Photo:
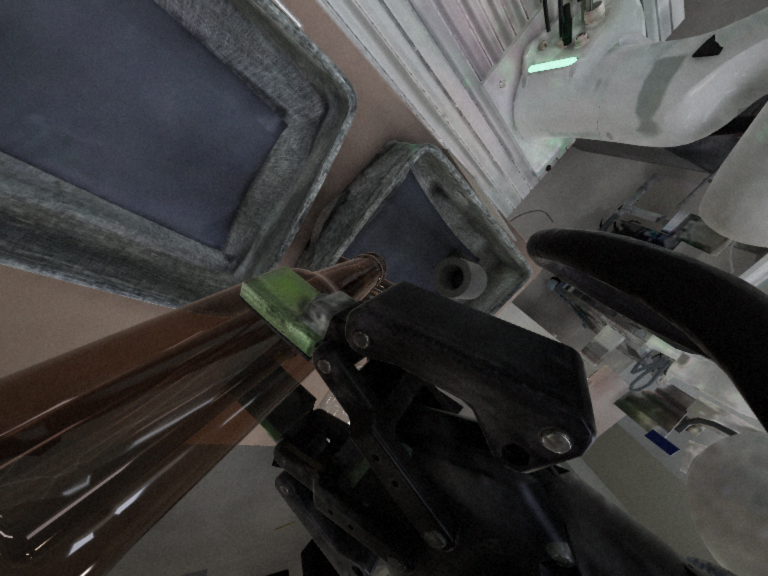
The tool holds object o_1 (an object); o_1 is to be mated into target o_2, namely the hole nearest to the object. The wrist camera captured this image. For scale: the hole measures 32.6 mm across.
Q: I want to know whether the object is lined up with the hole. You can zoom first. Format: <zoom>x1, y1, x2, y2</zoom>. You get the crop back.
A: <zoom>280, 170, 490, 380</zoom>
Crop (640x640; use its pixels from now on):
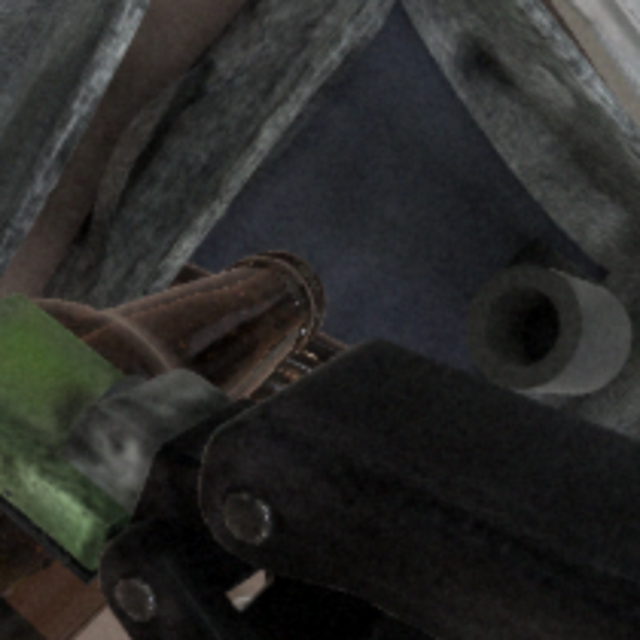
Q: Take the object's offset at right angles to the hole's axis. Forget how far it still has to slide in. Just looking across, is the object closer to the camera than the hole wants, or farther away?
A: closer
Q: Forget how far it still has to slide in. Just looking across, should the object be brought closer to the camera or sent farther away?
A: farther away
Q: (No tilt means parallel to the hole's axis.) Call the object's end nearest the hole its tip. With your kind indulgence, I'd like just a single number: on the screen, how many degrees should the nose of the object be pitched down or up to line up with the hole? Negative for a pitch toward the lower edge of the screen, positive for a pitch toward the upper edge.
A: -21°
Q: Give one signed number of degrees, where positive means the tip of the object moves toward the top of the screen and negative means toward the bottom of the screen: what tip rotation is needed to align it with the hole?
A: -21
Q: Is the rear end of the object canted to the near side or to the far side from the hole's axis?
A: near side
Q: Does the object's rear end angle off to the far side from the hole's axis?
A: no
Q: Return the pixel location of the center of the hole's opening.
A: (521, 326)
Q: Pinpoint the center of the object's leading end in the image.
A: (283, 296)
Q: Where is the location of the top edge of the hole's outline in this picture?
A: (530, 287)
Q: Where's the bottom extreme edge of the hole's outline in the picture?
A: (512, 365)
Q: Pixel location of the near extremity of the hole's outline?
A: (558, 333)
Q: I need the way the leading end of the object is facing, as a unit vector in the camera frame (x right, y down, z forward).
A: [0.40, -0.35, 0.85]
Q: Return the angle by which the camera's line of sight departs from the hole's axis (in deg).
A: 26 deg
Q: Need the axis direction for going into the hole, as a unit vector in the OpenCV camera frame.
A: [0.62, 0.07, 0.78]
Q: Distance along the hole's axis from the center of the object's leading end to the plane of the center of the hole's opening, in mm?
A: Can't tell exactly at this size: about 140 to 176 mm. A closer look would settle it.
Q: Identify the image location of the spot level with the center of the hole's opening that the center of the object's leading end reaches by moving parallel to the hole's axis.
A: (538, 345)
